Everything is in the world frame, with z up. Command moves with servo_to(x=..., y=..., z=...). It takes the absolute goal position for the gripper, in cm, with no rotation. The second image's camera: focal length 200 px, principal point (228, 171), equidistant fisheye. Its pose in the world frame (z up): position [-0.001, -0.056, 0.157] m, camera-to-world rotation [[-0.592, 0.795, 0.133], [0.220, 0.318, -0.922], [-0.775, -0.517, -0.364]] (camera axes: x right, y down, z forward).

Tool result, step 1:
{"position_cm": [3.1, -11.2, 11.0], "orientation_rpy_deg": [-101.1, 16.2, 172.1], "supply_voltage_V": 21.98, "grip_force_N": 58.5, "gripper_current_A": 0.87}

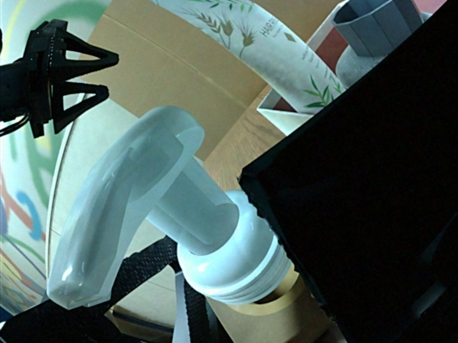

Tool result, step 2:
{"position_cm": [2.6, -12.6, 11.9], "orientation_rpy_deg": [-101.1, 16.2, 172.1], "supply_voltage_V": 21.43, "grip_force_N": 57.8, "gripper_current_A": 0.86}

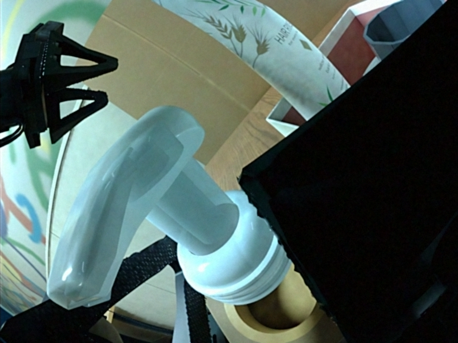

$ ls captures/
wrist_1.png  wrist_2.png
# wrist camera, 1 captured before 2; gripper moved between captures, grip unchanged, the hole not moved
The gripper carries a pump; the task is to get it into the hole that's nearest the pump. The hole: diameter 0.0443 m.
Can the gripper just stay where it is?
servo_to(x=2.6, y=-12.6, z=11.9)
